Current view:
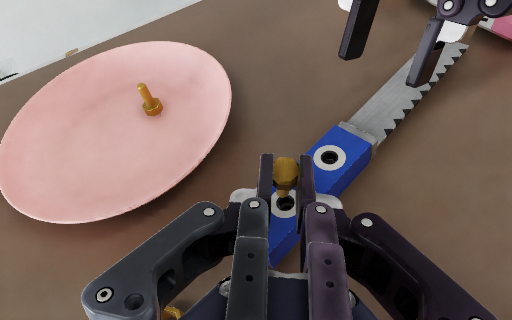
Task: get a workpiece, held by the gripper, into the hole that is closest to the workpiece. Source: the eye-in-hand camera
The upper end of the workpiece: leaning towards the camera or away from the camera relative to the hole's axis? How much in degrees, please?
towards, 10 deg
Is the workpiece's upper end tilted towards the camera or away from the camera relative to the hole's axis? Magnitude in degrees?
towards, 10 deg
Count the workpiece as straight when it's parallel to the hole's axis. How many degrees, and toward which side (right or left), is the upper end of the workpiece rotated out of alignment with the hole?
8° to the right
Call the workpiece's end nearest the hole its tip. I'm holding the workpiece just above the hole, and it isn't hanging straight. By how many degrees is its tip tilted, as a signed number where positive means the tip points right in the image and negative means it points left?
-8°
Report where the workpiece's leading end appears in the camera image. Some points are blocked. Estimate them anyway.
(282, 192)
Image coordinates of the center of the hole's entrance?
(285, 202)
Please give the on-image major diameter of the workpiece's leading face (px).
13 px
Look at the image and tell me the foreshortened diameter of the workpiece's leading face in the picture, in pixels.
12 px
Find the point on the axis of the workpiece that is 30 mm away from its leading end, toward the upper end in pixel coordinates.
(285, 170)
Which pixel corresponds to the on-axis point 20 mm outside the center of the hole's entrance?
(281, 185)
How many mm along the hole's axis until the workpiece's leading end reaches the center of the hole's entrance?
12.4 mm
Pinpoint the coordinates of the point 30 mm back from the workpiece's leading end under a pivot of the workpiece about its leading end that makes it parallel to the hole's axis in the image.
(275, 163)
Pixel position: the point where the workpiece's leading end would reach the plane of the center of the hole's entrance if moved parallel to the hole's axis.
(284, 202)
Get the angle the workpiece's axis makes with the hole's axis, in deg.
13 deg
